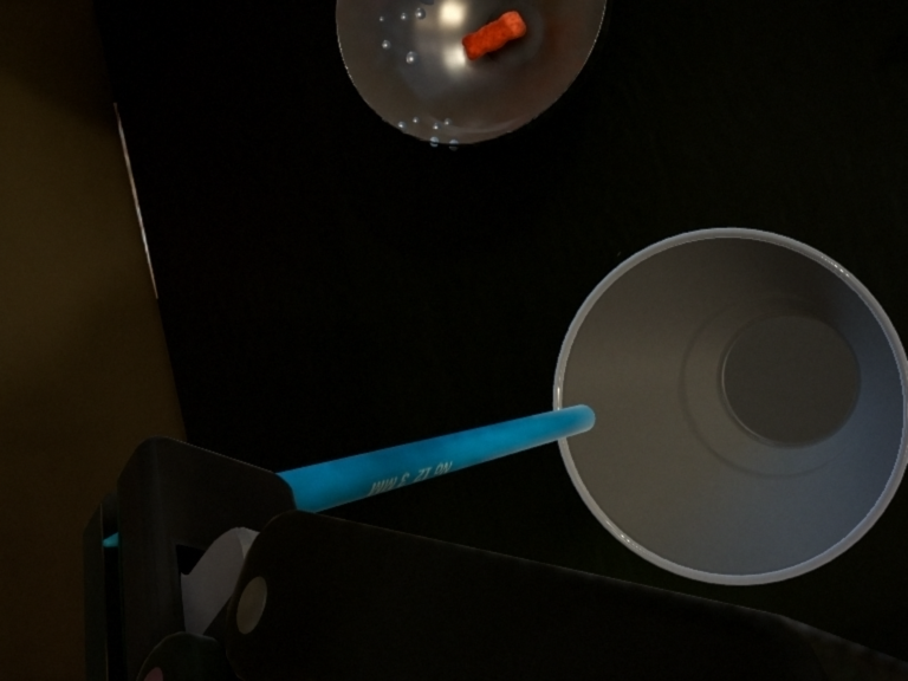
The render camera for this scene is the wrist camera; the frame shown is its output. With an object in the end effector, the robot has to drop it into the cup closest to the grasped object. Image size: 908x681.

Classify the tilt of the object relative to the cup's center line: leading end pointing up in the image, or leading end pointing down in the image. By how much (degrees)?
0°
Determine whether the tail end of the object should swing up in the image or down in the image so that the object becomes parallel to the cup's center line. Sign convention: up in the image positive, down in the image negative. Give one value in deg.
0
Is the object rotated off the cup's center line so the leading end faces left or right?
Right
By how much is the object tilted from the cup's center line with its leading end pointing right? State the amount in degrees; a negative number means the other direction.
3
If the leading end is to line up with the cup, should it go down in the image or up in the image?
Up
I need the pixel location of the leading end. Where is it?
[583, 417]
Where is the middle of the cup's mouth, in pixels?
[721, 407]
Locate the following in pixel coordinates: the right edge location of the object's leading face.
[596, 418]
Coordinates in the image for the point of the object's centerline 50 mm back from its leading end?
[511, 436]
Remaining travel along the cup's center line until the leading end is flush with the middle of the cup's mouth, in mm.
Hard to tell when looking along the axis: roughly 9 to 40 mm. A side view would help.
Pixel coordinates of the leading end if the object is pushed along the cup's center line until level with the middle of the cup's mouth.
[605, 411]
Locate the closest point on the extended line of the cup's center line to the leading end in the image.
[707, 413]
